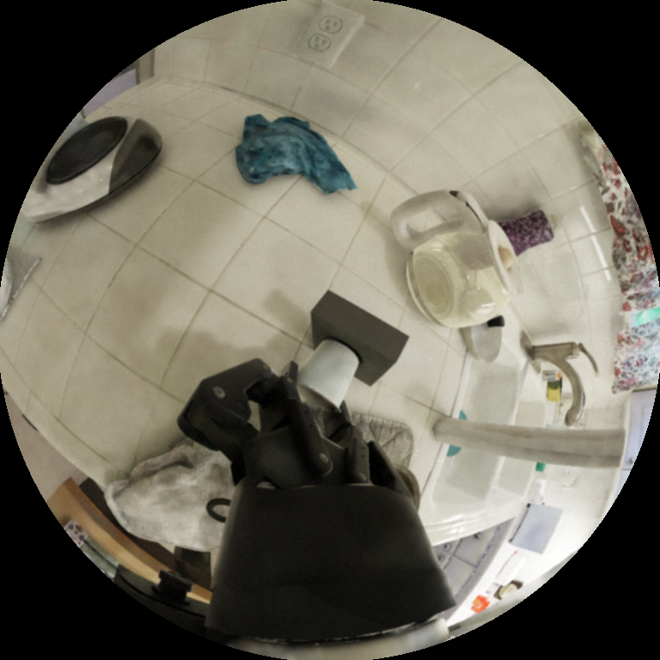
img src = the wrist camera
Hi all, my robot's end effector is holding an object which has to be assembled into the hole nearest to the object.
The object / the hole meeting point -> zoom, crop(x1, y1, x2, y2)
crop(290, 300, 400, 410)
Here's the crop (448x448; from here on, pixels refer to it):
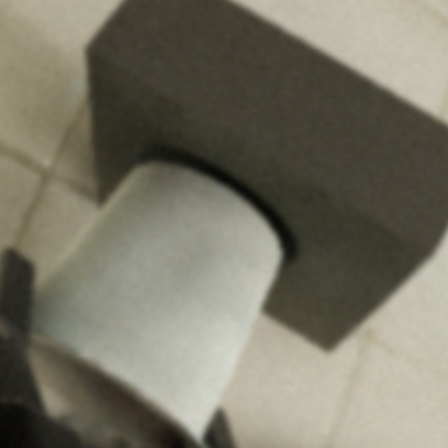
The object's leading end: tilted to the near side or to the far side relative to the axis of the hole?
far side
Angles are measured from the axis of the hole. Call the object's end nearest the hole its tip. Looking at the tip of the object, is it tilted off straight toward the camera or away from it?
Away
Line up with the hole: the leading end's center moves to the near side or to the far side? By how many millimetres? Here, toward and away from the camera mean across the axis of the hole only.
Hard to tell from this view: somewhere between 7 mm to the near side and 3 mm to the far side. A closer look or another angle would help.
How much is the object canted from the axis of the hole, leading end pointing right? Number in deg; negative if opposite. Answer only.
-2
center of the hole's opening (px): (213, 206)
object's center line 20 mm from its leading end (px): (158, 293)
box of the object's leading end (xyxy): [133, 158, 284, 267]
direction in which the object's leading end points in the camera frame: [0.50, -0.73, 0.46]
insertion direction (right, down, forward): [0.54, -0.75, 0.37]
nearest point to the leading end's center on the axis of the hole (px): (207, 216)
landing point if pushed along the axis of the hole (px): (214, 205)
